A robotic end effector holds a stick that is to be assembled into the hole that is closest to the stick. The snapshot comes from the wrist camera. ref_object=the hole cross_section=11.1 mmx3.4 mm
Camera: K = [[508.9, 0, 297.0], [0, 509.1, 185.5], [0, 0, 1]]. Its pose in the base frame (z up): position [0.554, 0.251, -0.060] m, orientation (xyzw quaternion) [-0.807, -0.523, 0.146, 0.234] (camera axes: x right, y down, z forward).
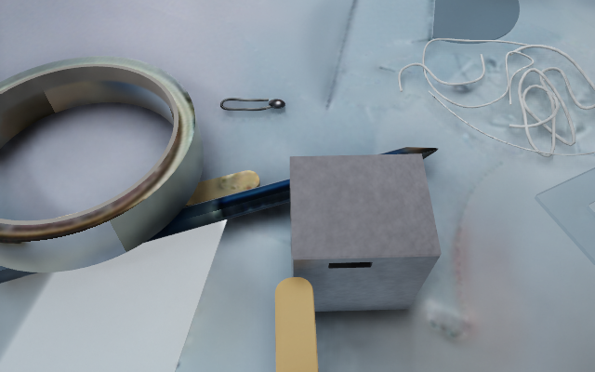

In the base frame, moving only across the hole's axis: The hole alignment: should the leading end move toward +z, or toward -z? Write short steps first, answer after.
Move to the right ≈ 14.6 mm, along [0.38, 0.92, 0.07]
Move further from the camera ≈ -1.6 mm, along [0.03, 0.07, -1.00]
z: 14.6 × 0.07 + -1.6 × -1.0 = 2.6 mm
=> +z

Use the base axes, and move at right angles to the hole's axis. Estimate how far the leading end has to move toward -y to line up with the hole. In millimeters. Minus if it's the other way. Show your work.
Move to the right ≈ 14.6 mm, along [0.38, 0.92, 0.07]
Move further from the camera ≈ -1.6 mm, along [0.03, 0.07, -1.00]
y: 14.6 × 0.92 + -1.6 × 0.07 = 13.3 mm
=> -13.3

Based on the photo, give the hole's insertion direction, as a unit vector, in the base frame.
[-0.92, 0.38, 0.00]

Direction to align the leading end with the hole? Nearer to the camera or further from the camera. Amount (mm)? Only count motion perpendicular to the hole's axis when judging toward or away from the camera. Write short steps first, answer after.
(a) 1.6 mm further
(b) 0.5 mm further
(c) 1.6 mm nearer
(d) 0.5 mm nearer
Leading end at [293, 278], hole at [350, 265]
Gap along the axis ≈ 2.2 mm
Pushed straight in, it lands at [293, 270]
Its miss has a component of 2.5 px further from the camera
Scale that way ≈ 1.53 px/mm
Offset = 2.5 / 1.53 = 1.6 mm
=> c

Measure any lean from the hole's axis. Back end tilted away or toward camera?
toward

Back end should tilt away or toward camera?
away

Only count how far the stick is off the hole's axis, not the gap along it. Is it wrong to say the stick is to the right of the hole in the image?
Yes

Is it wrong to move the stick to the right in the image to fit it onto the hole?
No

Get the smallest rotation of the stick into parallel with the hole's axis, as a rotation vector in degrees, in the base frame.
[2, 6, 0]

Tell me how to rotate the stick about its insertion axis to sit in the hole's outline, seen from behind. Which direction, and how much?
Clockwise, 7 degrees

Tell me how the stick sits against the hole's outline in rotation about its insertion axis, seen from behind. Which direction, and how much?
Counterclockwise, 7 degrees

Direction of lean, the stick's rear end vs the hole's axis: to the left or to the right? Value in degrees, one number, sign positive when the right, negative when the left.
1

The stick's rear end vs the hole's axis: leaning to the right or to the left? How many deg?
1° right

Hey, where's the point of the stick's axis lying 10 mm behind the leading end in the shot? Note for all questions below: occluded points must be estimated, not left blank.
[295, 315]

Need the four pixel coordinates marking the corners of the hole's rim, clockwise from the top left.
[328, 263], [372, 262], [371, 267], [328, 268]

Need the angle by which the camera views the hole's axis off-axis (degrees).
67

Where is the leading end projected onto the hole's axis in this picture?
[351, 273]
